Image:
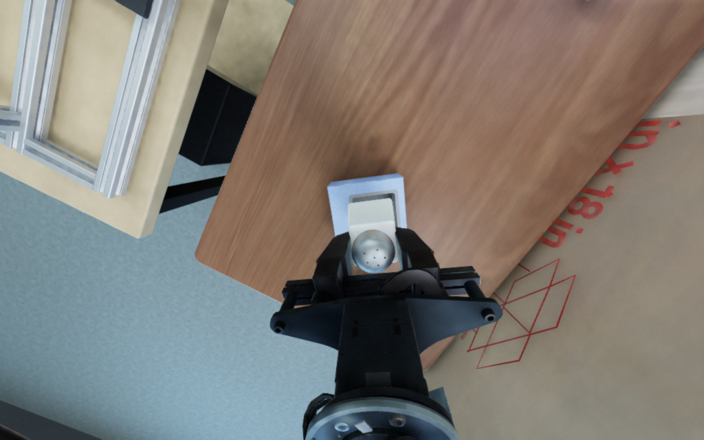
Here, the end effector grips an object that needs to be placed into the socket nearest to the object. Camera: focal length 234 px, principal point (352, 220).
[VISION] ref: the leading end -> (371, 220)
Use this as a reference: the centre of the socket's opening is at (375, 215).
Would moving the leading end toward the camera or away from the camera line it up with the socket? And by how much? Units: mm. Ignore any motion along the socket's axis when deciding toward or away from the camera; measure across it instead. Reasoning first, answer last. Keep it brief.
Leading end at (371, 220), socket at (375, 215)
Gap along the axis ≈ 30.0 mm
Pushed straight in, it lands at (370, 211)
Its miss has a component of 4.4 px toward the camera
Scale that way ≈ 0.99 px/mm
Offset = 4.4 / 0.99 = 4.4 mm
So: Away, 4.4 mm

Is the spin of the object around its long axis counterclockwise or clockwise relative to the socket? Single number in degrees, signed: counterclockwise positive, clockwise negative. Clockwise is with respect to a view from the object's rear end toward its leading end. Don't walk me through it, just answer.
1

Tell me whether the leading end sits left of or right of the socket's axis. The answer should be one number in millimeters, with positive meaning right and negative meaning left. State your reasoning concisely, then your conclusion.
Leading end at (371, 220), socket at (375, 215)
Gap along the axis ≈ 30.0 mm
Pushed straight in, it lands at (370, 211)
Its miss has a component of 4.0 px left
Scale that way ≈ 1.03 px/mm
Offset = 4.0 / 1.03 = 3.9 mm
So: -3.9

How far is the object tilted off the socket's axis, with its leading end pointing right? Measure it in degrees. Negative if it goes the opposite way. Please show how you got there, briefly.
Leading end at (371, 220)
50 mm back along its center line: (373, 241)
If it were straight, that would be at (375, 242)
The difference has a component of 1.3 px left
At about 1.55 px/mm, that's 1.3 / 1.55 = 0.8 mm
Its rear end leans asin(0.8 / 50) = 1° that way, so its leading end points right
So: 1

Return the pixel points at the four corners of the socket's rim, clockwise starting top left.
(351, 197), (394, 192), (397, 231), (357, 236)

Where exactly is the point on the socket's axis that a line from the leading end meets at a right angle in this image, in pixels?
(377, 224)
